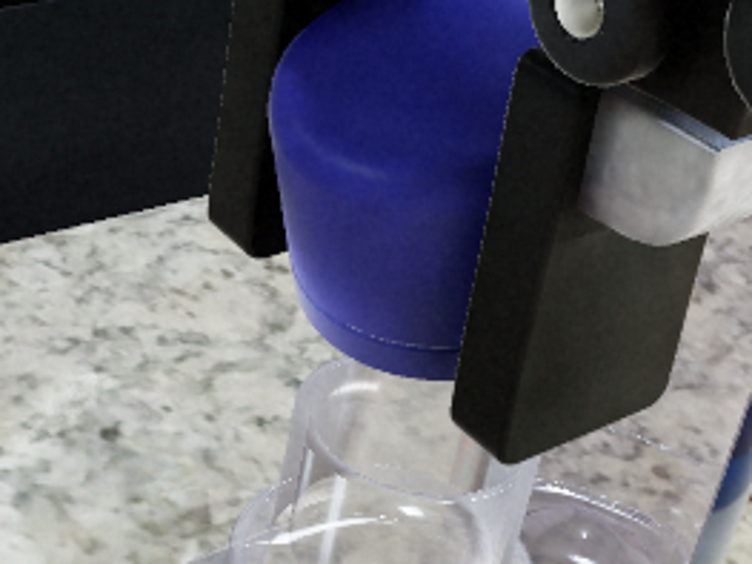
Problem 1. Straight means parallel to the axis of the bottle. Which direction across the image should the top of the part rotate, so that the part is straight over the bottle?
Right

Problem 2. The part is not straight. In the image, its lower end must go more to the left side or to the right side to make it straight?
left

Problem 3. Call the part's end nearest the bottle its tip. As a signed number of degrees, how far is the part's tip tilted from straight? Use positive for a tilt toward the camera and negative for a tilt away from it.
-15°

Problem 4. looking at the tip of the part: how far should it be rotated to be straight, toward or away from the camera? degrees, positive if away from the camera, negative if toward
-15°
